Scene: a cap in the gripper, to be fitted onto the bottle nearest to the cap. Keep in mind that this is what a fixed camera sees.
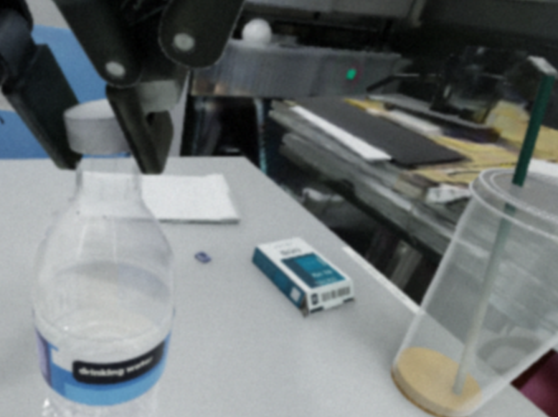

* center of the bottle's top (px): (109,167)
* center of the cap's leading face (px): (112,142)
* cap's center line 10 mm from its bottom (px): (107,112)
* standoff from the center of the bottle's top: 8 mm
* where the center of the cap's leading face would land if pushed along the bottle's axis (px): (111,164)

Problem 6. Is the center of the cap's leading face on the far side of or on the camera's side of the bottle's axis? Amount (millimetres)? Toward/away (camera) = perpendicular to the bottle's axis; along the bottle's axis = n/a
far side, 3 mm

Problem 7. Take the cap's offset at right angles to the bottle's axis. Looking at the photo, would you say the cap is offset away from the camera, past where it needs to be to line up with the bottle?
Yes

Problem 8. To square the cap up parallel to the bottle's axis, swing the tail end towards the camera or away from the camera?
towards

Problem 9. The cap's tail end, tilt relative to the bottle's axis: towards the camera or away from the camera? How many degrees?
away, 3°

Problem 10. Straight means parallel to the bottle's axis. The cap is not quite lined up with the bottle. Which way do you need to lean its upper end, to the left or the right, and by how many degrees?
To the right, 10°
